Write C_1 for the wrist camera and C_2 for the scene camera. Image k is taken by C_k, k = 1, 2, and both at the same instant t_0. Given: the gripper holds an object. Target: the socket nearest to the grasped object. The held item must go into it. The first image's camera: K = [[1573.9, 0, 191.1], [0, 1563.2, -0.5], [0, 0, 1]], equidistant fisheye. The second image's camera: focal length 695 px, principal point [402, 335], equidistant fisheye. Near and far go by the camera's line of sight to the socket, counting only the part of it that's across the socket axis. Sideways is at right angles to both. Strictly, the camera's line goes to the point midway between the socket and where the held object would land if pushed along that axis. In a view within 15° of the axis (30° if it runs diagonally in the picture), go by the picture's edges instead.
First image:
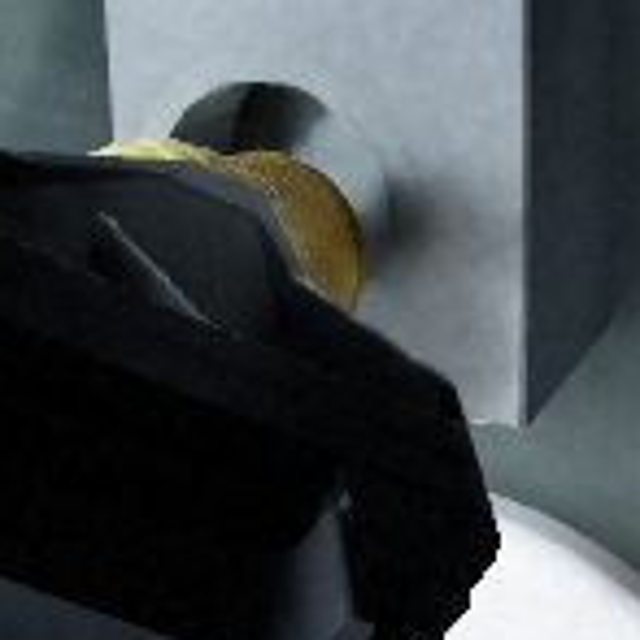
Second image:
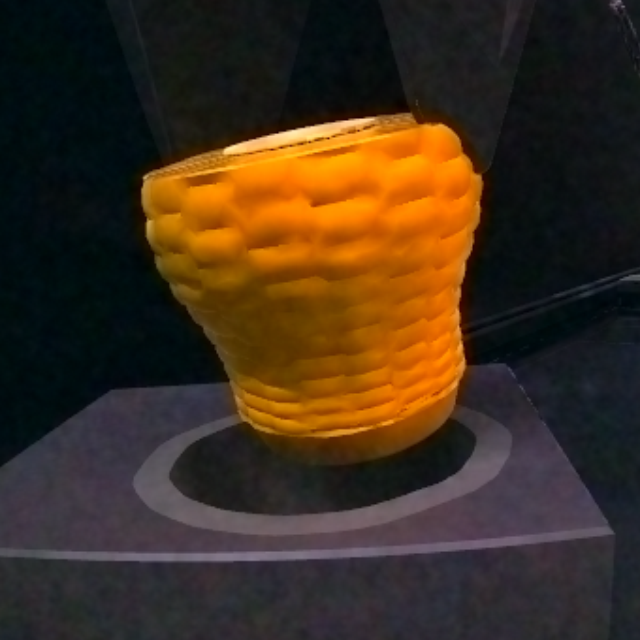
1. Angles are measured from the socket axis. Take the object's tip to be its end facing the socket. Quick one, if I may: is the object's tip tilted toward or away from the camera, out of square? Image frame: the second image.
Away
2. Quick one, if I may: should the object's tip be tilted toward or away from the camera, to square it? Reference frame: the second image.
Toward
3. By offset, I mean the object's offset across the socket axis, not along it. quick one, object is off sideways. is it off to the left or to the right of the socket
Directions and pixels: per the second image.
to the right
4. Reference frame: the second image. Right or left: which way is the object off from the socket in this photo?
It's off to the right.
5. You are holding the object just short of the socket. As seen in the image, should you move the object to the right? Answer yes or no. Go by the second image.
No
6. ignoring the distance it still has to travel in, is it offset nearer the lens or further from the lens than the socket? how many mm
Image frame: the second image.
further from the lens, 4.7 mm
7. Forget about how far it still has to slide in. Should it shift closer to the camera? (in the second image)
Yes
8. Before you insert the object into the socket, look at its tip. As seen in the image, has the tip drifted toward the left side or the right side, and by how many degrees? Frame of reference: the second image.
The right side, 7 degrees
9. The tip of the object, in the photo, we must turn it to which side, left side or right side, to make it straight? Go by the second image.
left
